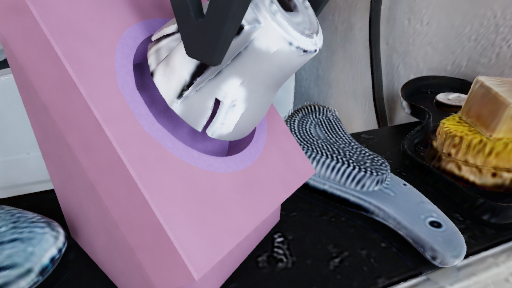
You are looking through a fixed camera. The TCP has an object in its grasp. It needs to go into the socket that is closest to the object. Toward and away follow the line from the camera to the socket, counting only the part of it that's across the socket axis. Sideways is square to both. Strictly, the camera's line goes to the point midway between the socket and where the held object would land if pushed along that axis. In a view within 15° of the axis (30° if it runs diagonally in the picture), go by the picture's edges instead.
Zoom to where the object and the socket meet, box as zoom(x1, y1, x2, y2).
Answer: zoom(100, 0, 360, 260)
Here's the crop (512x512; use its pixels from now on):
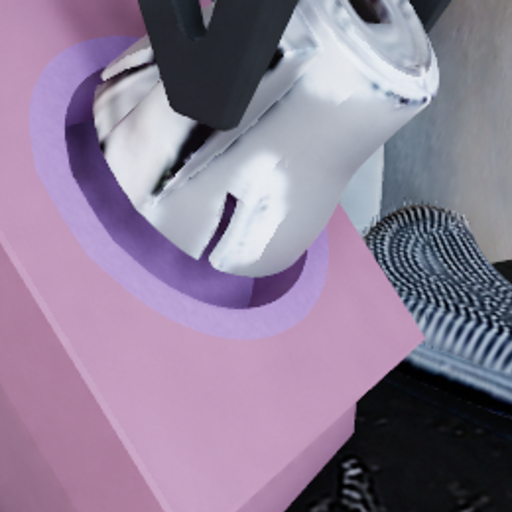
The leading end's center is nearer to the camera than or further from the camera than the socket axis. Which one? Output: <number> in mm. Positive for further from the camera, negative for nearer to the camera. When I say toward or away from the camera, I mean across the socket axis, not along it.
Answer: 6.5
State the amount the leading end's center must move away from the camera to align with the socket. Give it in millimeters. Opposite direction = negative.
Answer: -6.5
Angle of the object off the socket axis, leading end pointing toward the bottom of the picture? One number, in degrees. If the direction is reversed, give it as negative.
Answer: -1
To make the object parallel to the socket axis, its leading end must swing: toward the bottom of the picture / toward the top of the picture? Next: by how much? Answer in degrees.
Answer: down, 1°
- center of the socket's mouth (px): (203, 179)
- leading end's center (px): (214, 160)
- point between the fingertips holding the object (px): (293, 103)
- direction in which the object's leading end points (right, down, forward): [-0.66, 0.42, 0.62]
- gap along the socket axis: 1.5 mm
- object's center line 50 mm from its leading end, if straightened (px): (350, 24)
